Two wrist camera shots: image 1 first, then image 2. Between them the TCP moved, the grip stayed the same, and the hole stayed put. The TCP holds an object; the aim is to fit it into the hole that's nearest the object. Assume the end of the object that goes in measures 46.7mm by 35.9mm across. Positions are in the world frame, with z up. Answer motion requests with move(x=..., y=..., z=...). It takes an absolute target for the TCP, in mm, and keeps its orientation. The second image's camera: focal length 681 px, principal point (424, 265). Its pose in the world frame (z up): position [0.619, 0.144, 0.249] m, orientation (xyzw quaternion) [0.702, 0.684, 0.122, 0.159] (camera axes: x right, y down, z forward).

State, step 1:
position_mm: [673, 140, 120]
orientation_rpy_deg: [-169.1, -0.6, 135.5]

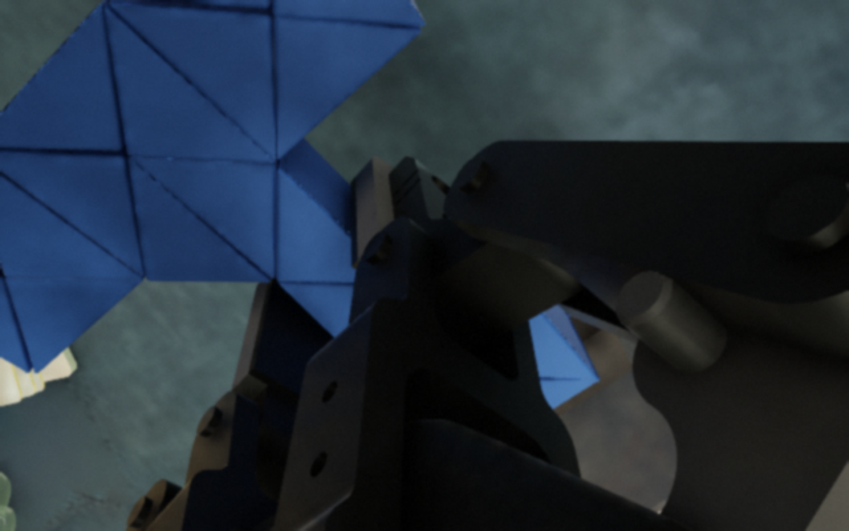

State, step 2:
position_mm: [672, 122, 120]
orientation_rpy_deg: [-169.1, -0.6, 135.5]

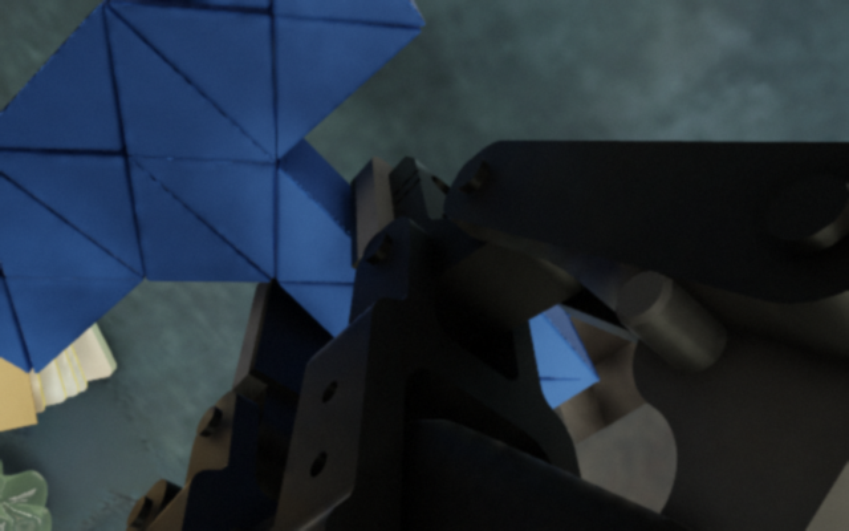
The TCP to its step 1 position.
move(x=673, y=140, z=120)
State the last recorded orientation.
[-169.1, -0.6, 135.5]
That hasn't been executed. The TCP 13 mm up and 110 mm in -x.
move(x=562, y=122, z=133)
